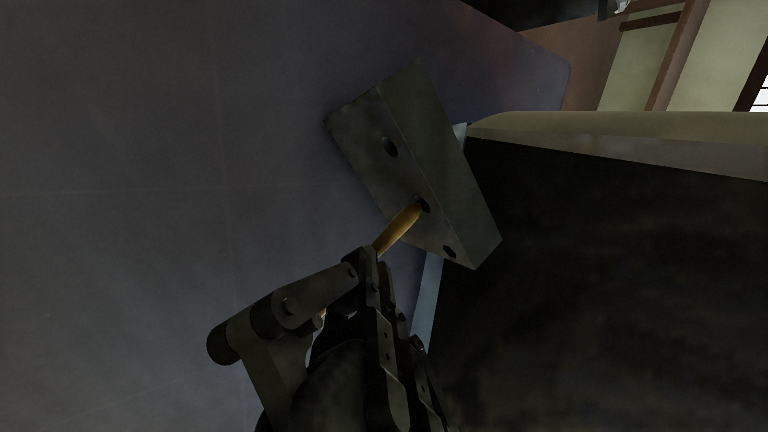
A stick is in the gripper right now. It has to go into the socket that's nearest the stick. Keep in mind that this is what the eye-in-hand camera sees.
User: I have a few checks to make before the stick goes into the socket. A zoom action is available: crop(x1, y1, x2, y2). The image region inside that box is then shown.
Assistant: crop(350, 160, 450, 260)
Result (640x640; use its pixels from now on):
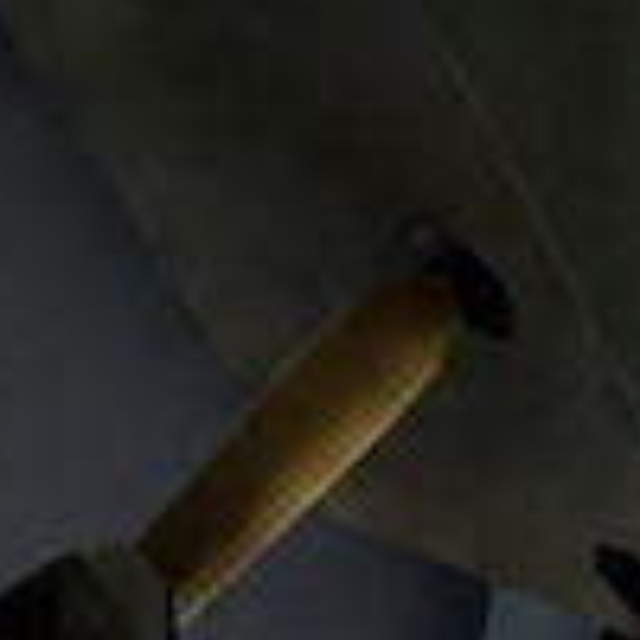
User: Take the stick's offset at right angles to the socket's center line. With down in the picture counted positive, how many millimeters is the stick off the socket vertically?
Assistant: -1.8 mm
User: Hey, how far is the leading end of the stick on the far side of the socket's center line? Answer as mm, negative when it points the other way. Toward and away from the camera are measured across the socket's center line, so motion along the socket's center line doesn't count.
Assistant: 0.1
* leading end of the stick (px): [441, 285]
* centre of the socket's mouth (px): [463, 285]
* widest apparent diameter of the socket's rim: 137 px
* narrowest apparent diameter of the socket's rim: 58 px
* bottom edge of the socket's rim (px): [510, 337]
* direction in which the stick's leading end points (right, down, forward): [0.67, -0.67, 0.33]
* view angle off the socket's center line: 65°
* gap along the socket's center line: 2.1 mm
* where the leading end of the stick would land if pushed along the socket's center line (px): [452, 274]
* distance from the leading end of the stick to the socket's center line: 1.8 mm
